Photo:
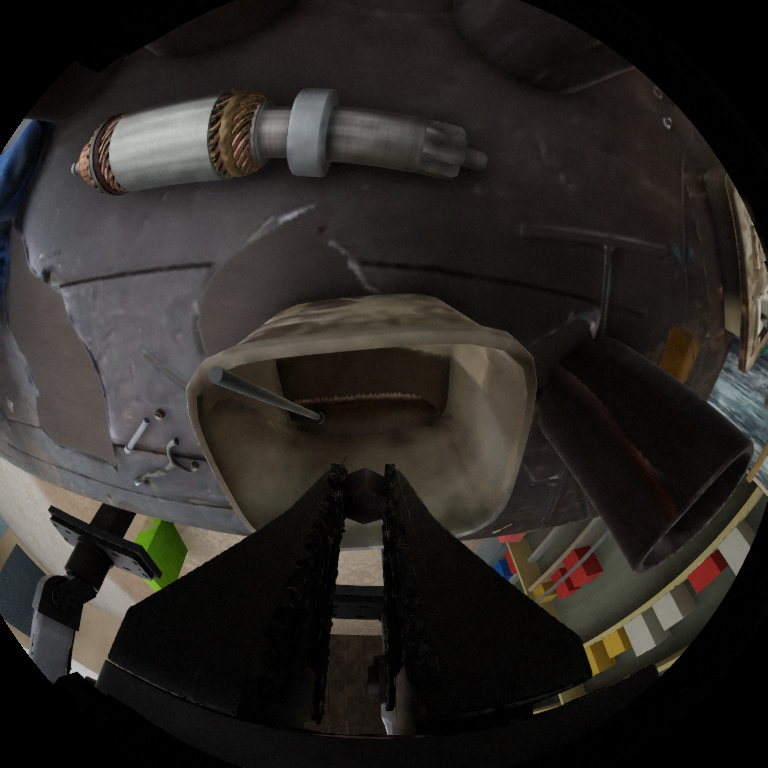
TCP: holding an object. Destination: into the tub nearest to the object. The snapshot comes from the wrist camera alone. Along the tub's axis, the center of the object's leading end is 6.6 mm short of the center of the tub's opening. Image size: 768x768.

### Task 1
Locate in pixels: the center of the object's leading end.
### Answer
(365, 487)
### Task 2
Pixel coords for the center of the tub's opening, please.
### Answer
(367, 475)
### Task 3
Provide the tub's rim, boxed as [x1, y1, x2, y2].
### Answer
[179, 338, 537, 546]
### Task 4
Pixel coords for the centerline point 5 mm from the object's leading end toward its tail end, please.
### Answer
(364, 498)
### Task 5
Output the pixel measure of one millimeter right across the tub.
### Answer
2.8
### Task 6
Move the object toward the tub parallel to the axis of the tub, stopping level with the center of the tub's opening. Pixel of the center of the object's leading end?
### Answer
(364, 473)
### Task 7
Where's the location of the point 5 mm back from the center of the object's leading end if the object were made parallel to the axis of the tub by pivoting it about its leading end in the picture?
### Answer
(365, 498)
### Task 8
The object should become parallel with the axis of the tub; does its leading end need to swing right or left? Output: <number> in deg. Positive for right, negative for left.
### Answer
-4
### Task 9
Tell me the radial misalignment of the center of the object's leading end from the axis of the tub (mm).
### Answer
1 mm
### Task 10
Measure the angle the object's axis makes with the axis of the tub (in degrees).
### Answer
4°
